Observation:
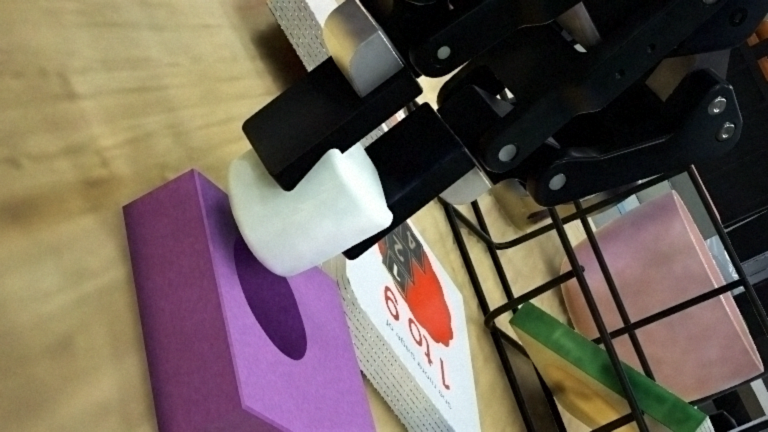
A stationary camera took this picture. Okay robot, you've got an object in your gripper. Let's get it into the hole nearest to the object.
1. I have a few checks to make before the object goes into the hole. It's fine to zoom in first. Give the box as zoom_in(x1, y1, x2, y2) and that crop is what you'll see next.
zoom_in(60, 12, 480, 432)
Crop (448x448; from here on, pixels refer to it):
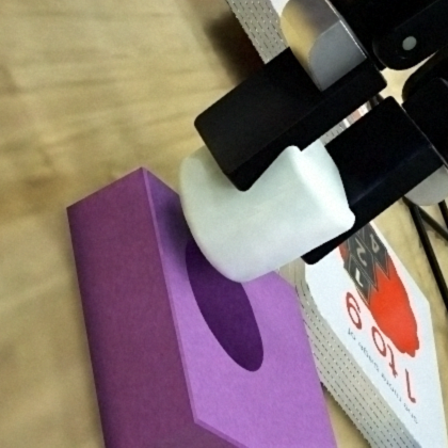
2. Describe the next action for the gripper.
Shift the object 16.9 mm down in the image and 4.0 mm away from the camera. Then push it straight in.
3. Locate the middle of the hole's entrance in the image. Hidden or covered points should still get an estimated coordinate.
(224, 303)
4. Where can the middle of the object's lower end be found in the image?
(206, 225)
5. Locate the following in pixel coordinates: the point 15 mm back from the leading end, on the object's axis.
(266, 194)
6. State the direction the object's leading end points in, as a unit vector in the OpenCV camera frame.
[-0.87, 0.44, 0.24]
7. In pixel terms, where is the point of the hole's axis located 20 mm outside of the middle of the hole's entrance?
(302, 264)
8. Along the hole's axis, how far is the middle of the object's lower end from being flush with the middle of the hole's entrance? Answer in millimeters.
6.1 mm
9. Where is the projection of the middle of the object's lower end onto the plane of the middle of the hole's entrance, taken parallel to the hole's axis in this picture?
(183, 237)
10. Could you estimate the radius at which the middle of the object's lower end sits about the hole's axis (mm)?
17.4
